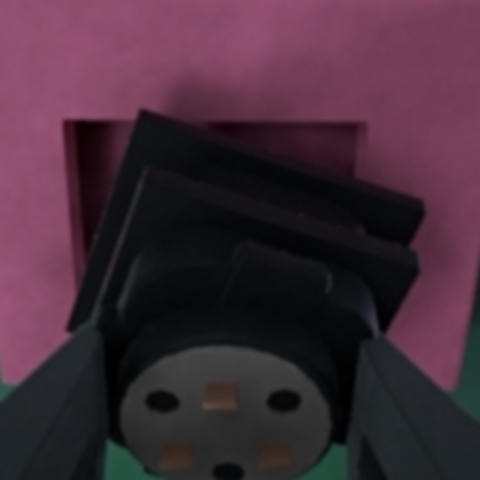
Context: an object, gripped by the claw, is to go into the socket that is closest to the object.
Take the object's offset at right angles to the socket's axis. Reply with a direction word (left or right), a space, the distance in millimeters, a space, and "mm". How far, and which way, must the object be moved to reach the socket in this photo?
left 3.8 mm

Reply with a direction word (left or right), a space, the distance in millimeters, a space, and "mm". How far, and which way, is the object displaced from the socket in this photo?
right 3.8 mm

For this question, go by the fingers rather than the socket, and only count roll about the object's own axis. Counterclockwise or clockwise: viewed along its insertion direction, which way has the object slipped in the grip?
It has slipped clockwise in the grip.

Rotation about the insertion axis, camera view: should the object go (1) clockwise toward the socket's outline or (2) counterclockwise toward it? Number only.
2

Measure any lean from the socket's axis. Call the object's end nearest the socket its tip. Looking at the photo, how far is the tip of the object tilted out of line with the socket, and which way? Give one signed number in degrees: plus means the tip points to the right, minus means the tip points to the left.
2°

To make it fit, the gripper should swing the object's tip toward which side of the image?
Left
